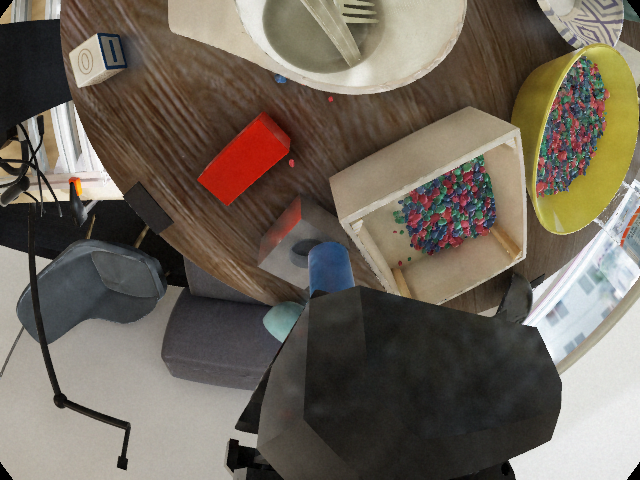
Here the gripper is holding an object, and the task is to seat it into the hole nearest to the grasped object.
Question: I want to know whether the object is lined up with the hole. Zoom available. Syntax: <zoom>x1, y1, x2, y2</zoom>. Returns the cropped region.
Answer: <zoom>250, 200, 380, 330</zoom>
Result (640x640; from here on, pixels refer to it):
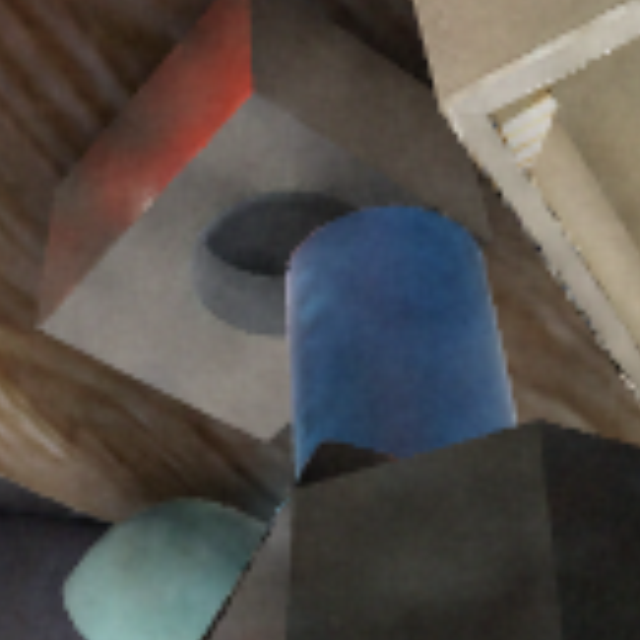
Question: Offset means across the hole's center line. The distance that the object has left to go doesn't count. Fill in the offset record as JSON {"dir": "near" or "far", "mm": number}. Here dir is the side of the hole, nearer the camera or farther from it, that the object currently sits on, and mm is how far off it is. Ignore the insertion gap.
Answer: {"dir": "near", "mm": 4.5}
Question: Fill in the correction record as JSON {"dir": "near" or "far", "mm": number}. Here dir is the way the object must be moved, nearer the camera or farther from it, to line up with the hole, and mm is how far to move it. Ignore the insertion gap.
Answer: {"dir": "far", "mm": 4.5}
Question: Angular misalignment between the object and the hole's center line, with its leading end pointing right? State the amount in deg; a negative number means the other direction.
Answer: +1
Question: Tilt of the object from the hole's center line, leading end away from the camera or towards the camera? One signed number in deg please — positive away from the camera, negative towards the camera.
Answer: -3
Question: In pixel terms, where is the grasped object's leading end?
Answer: (385, 277)
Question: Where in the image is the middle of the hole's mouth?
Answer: (287, 267)
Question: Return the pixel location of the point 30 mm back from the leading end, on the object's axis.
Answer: (406, 437)
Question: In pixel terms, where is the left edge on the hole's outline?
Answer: (190, 278)
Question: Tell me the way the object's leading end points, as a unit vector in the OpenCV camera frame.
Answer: [-0.07, -0.66, 0.75]
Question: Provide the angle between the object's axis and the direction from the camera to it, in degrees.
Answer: 45 degrees
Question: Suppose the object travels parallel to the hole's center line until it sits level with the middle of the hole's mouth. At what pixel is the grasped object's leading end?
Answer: (378, 234)
